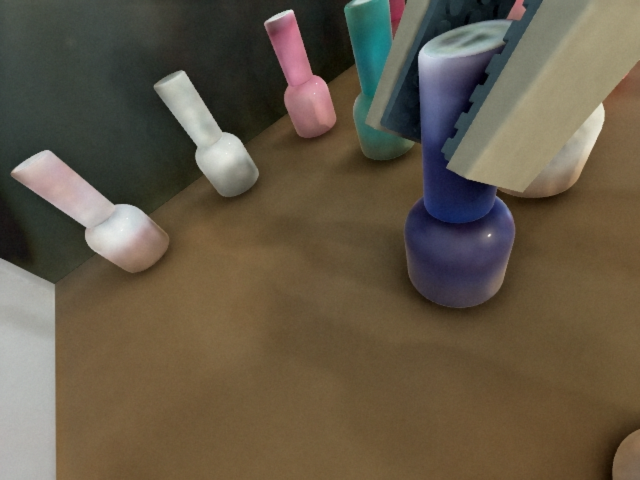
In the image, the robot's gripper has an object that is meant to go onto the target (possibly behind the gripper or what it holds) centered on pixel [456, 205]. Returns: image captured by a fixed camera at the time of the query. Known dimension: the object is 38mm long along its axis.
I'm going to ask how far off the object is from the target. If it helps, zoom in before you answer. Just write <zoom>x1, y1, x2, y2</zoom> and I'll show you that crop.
<zoom>320, 0, 630, 310</zoom>
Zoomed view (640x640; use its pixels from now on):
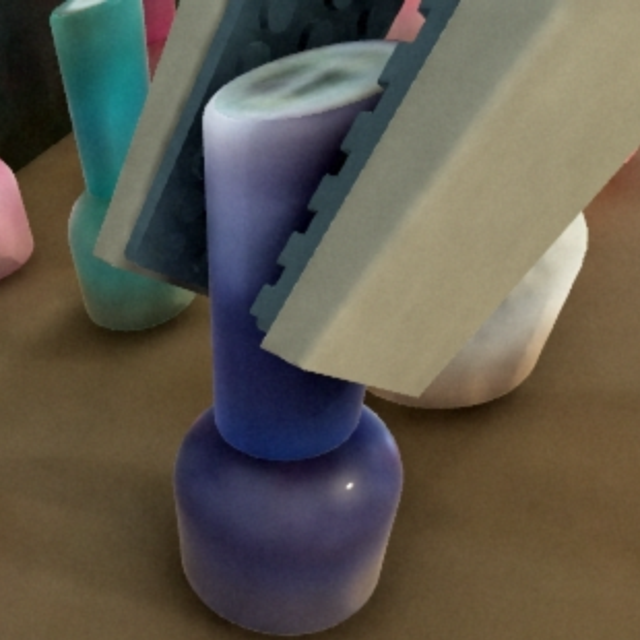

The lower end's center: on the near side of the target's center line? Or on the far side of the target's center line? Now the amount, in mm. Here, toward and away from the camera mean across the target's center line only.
Far side, 1 mm

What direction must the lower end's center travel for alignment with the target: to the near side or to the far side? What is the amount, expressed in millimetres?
Near side, 1 mm

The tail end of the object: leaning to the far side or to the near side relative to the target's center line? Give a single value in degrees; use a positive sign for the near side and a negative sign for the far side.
-1

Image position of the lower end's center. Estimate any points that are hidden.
[283, 416]

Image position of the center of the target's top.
[281, 424]

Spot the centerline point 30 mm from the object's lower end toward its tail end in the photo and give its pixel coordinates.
[302, 175]

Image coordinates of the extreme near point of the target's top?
[278, 477]

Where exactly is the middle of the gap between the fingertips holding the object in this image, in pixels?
[258, 289]

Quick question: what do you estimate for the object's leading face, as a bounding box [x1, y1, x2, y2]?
[215, 374, 358, 463]

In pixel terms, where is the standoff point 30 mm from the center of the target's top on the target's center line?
[296, 191]

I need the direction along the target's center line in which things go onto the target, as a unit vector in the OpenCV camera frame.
[0.32, 0.62, 0.72]

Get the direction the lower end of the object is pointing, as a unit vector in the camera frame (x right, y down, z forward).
[0.30, 0.63, 0.71]

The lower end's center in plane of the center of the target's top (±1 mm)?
Yes

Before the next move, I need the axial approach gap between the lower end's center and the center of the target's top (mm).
1 mm

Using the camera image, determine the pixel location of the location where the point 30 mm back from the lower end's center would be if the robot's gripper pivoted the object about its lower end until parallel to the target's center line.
[298, 178]

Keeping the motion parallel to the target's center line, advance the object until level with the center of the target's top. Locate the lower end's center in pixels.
[283, 421]

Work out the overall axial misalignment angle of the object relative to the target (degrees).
1°
